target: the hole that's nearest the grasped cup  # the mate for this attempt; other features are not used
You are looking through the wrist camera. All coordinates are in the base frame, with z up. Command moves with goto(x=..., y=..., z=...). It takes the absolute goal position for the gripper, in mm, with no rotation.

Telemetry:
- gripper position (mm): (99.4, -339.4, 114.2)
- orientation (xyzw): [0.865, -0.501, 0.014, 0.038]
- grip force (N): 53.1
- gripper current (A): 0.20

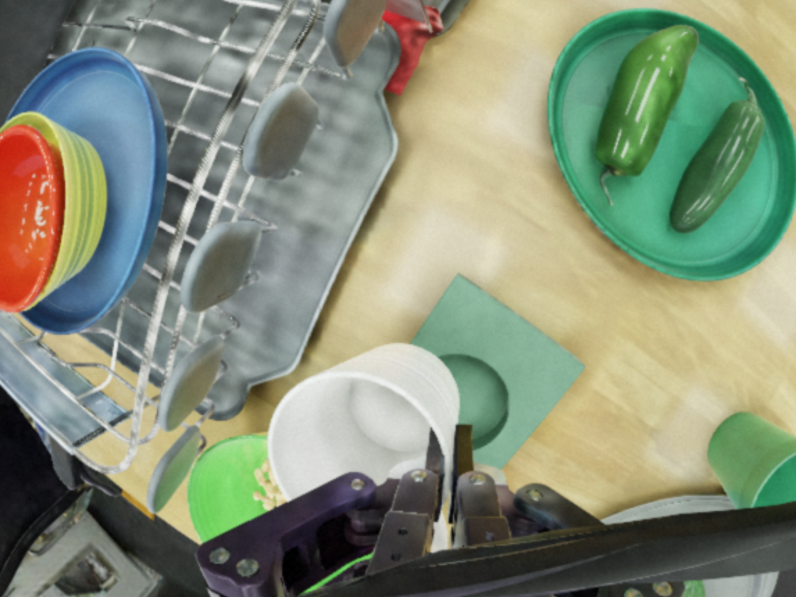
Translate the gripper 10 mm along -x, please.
goto(x=89.4, y=-339.4, z=114.2)
